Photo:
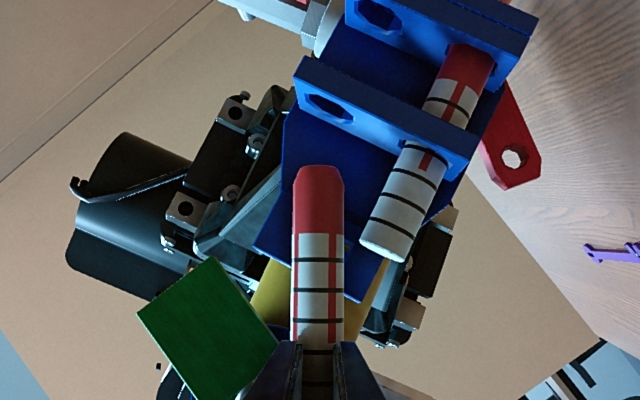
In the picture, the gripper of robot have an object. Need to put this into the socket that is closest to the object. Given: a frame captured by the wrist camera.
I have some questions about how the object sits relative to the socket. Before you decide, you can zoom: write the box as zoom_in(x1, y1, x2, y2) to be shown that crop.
zoom_in(180, 70, 510, 400)
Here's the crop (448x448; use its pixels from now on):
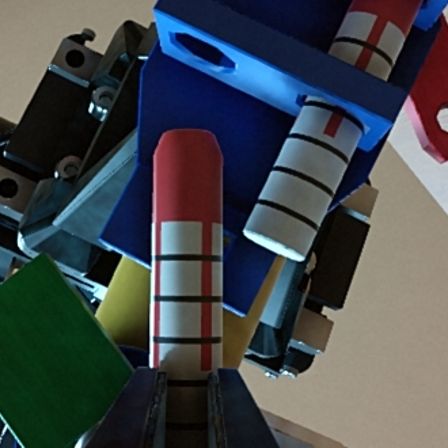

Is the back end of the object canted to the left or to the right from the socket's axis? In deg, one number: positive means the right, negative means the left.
26

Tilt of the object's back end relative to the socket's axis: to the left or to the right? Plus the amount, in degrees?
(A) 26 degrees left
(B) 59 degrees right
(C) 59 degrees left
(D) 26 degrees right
D

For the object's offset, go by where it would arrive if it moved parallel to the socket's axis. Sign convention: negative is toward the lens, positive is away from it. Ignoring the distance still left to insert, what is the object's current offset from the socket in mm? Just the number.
-7

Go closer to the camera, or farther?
Farther.
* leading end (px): [188, 133]
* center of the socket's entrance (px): [203, 52]
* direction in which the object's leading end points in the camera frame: [0.01, -0.99, 0.15]
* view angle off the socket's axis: 74 degrees
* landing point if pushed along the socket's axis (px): [230, 50]
